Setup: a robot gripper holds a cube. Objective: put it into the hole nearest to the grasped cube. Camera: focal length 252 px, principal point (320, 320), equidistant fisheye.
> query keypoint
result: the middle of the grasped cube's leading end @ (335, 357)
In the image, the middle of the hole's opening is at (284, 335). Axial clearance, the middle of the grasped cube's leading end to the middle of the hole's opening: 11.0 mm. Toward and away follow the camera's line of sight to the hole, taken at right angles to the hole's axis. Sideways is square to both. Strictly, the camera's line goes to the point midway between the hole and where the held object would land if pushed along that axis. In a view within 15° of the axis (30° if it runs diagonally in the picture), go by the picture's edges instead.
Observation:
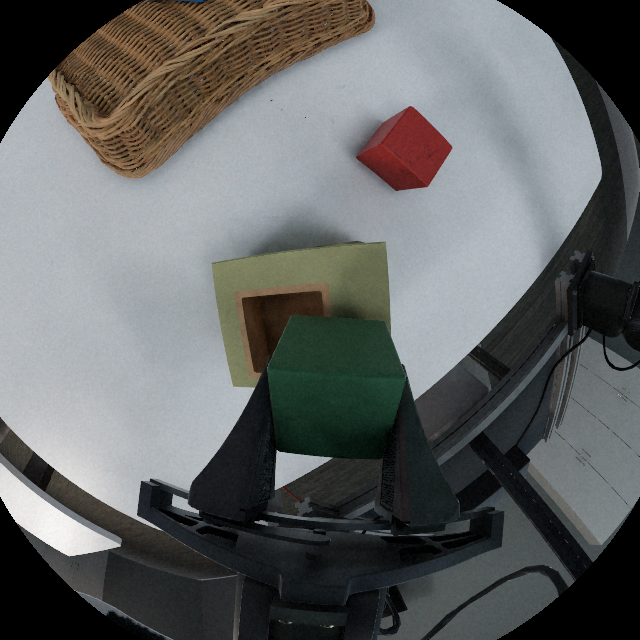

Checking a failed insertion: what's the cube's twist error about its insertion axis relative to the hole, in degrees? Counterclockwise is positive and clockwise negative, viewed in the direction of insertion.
-9°

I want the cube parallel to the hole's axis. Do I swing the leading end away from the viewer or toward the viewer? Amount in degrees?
away, 7 degrees

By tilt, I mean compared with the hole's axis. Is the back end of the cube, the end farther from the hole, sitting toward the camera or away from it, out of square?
Away from it

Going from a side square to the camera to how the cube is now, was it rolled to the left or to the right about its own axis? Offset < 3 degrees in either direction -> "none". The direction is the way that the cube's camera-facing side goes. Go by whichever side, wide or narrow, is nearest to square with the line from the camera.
none
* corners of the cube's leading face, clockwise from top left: (291, 313), (386, 320), (373, 394), (292, 388)
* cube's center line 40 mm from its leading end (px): (332, 406)
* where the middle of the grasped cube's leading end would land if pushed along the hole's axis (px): (337, 351)
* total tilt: 11 degrees
